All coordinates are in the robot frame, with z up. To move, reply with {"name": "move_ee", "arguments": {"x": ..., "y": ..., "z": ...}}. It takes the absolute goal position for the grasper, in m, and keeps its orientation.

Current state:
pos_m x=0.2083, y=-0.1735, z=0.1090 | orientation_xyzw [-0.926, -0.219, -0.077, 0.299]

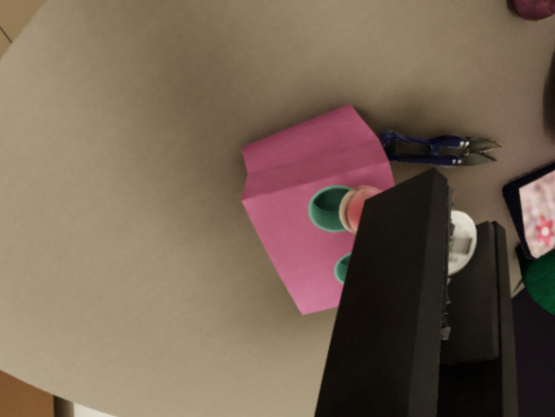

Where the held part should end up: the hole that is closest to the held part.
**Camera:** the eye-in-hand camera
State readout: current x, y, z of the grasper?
x=0.2083, y=-0.1735, z=0.1090
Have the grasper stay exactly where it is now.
{"name": "move_ee", "arguments": {"x": 0.2083, "y": -0.1735, "z": 0.1090}}
